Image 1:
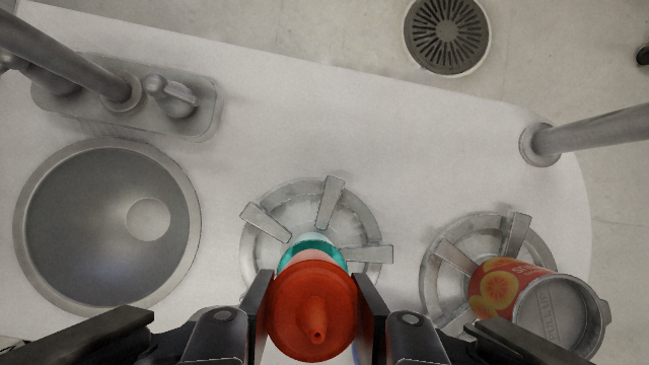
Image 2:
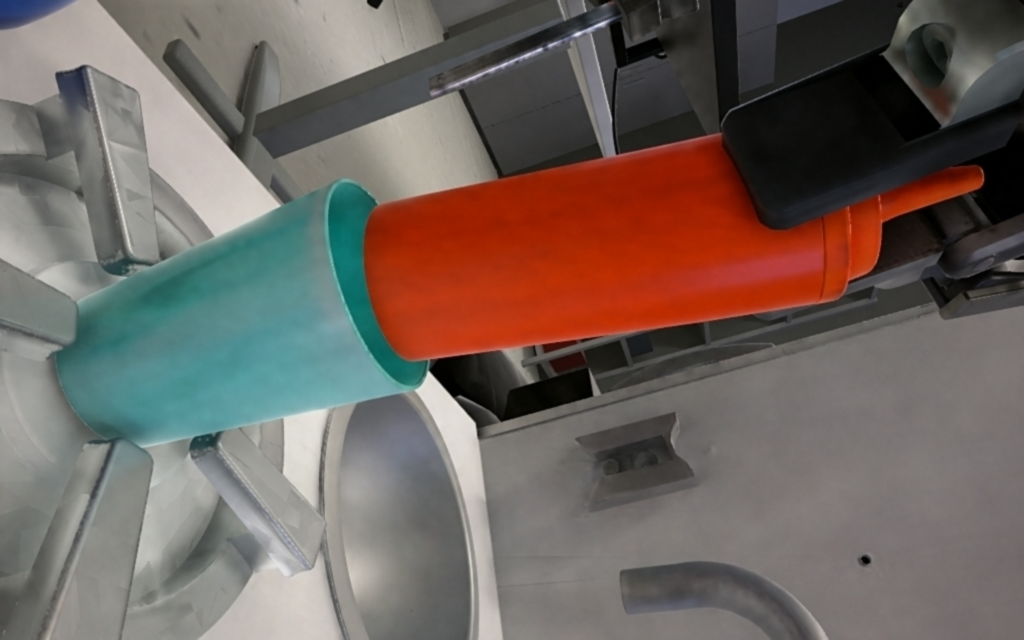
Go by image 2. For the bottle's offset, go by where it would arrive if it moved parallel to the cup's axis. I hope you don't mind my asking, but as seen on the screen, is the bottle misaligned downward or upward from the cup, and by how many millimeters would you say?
Downward, 0.7 mm
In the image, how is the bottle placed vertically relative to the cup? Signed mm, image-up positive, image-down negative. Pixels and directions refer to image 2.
-0.7 mm
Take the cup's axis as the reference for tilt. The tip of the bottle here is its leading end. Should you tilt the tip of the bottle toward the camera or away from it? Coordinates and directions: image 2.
toward
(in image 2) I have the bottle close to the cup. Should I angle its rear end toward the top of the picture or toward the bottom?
Top
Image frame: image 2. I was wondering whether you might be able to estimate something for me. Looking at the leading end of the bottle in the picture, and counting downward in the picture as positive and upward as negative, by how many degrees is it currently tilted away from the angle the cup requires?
-7°
